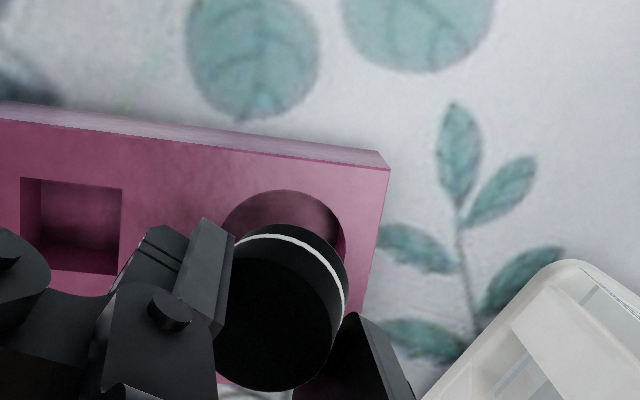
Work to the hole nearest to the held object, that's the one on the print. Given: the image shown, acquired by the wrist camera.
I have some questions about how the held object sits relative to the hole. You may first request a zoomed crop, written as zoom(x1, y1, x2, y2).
zoom(130, 80, 400, 350)
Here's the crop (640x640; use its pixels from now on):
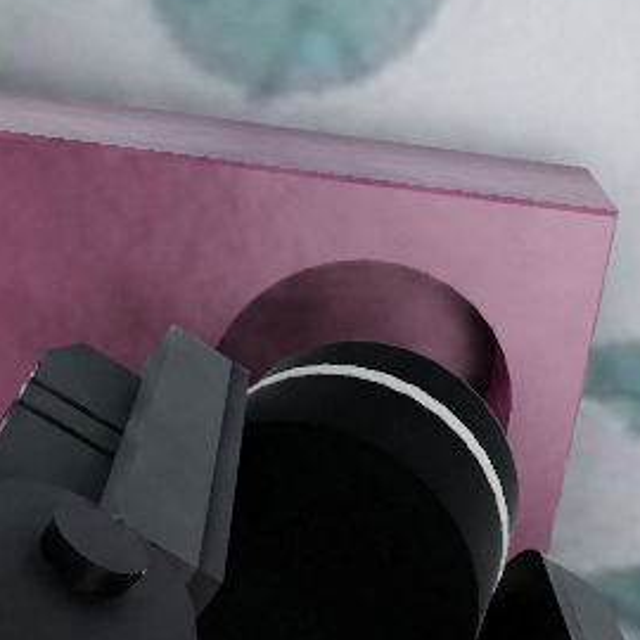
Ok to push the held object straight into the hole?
No. Tilt the held object's back end 19° right, pivoting on its leading end. Shift the held object 1.0 mm left and 3.4 mm toward the camera. Then guide it straight in.
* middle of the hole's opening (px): (359, 405)
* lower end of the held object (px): (376, 472)
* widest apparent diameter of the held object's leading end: 297 px
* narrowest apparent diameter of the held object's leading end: 255 px
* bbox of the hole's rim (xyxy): [204, 259, 511, 540]
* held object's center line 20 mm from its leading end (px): (303, 587)
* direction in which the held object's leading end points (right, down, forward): [0.23, -0.32, 0.92]
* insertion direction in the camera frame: [-0.09, -0.33, 0.94]
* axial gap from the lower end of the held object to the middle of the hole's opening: 7.4 mm
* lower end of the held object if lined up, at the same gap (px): (362, 439)
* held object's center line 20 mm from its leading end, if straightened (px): (388, 591)
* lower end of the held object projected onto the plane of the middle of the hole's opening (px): (372, 437)
